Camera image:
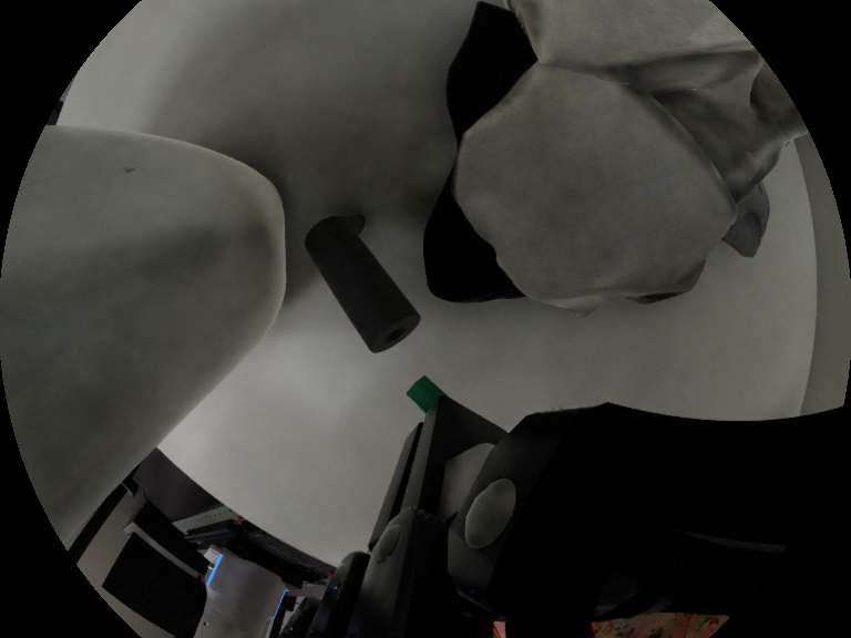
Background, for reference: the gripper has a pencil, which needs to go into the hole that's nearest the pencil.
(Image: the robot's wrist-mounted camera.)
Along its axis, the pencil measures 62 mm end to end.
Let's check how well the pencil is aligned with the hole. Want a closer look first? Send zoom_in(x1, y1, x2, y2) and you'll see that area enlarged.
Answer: zoom_in(330, 290, 470, 430)
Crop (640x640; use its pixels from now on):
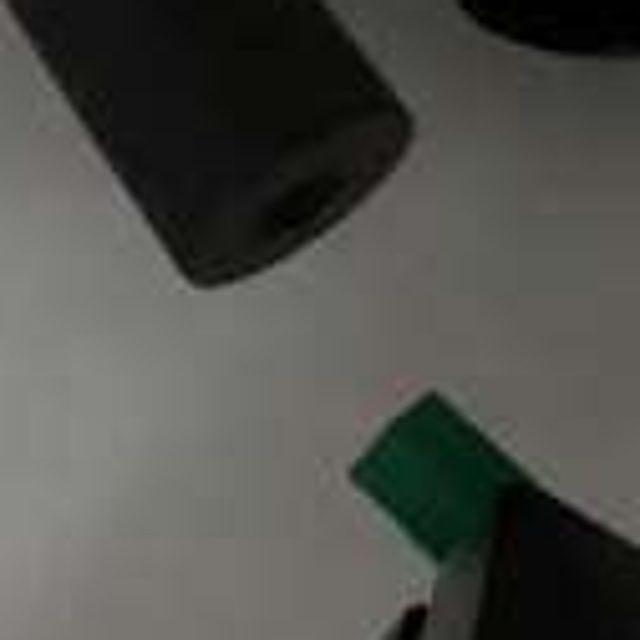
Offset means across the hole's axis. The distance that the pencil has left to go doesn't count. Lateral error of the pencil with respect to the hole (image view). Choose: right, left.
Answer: Left
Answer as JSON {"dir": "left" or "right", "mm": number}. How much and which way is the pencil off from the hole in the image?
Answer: {"dir": "left", "mm": 4.3}
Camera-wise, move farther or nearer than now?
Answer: Farther
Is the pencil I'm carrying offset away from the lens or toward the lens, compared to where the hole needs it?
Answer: It's offset toward the lens.
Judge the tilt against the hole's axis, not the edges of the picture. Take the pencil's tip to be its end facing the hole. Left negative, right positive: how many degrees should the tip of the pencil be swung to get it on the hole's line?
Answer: 10.7°
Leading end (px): (390, 436)
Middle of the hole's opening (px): (302, 204)
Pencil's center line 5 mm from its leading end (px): (450, 493)
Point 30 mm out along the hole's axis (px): (561, 552)
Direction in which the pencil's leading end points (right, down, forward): [-0.73, -0.63, 0.29]
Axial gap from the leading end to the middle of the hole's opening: 18.1 mm
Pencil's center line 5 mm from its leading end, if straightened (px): (439, 503)
